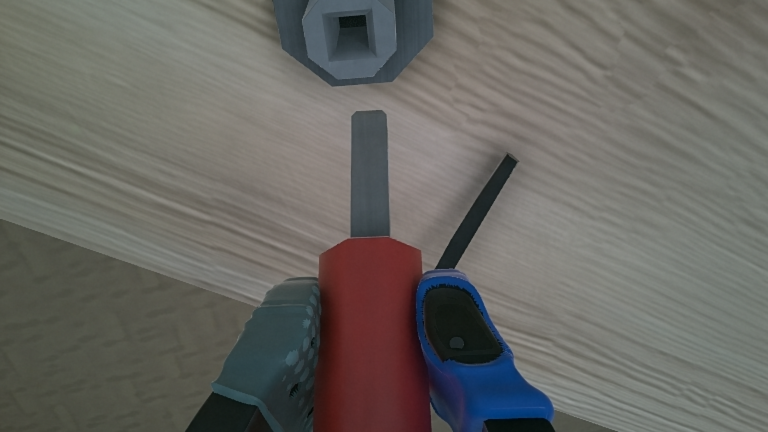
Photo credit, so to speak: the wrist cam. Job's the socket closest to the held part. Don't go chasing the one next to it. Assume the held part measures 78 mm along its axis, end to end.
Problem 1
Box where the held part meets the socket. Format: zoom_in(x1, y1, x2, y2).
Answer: zoom_in(170, 0, 470, 300)
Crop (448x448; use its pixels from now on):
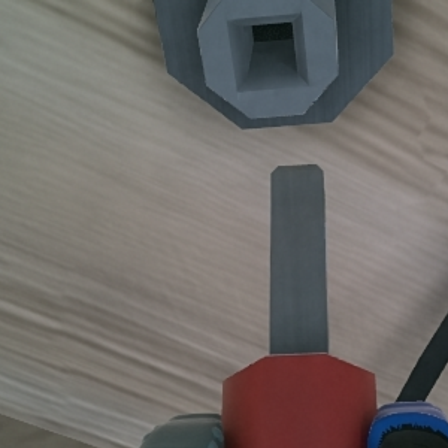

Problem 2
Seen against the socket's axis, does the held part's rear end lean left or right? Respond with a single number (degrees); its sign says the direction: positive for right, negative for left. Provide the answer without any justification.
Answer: 4

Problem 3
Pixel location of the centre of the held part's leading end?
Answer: (298, 176)

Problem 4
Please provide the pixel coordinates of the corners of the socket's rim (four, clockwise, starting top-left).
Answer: (229, 22), (298, 16), (305, 83), (239, 89)

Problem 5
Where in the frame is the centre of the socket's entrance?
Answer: (268, 53)

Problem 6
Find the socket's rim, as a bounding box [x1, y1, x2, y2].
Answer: [229, 16, 305, 89]

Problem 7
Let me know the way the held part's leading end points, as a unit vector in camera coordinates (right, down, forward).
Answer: [-0.02, -0.87, 0.50]

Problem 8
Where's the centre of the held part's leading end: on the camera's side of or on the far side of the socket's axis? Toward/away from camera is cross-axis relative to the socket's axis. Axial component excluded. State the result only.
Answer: far side

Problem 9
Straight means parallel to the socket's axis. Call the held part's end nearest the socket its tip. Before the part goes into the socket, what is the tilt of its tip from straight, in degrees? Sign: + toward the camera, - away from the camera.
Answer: +23°

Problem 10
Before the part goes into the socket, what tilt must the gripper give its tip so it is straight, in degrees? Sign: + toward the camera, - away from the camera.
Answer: -23°

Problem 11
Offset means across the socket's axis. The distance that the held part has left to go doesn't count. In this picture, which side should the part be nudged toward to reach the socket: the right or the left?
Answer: It should be nudged toward the left.

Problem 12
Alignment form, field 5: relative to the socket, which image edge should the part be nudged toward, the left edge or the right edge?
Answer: Left edge

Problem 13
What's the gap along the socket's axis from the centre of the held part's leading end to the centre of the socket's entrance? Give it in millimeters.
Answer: 36.5 mm

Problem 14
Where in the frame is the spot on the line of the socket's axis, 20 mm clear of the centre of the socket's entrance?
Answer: (261, 98)

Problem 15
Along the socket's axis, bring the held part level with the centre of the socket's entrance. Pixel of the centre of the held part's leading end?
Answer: (303, 82)
